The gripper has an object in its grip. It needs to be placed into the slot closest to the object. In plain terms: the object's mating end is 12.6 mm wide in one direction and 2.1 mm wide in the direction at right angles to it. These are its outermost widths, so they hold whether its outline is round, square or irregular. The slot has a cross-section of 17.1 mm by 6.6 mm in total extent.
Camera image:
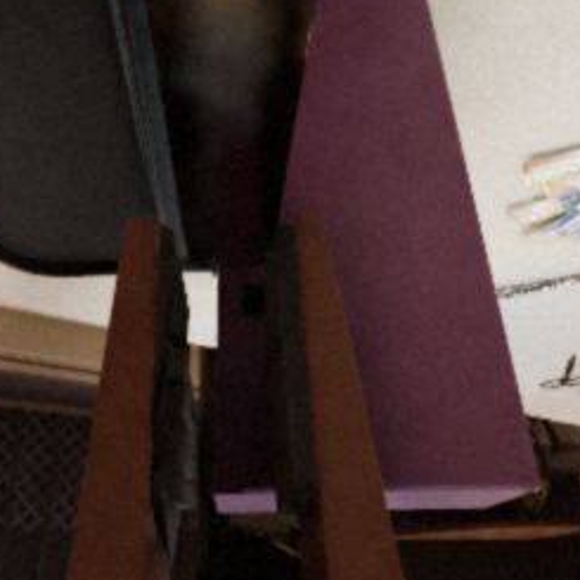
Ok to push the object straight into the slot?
Not yet. Tilt the object's rear end 12 degrees away from the viewer, pivoting on its leading end. Shift the object 11 mm to the right. Then slide it straight in.
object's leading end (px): [229, 263]
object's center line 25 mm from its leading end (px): [230, 203]
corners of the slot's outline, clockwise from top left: [242, 284], [333, 284], [336, 316], [242, 316]
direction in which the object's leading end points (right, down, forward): [-0.06, 0.28, 0.96]
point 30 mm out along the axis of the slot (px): [305, 206]
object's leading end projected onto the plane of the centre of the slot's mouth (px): [230, 301]
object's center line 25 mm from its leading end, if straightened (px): [227, 165]
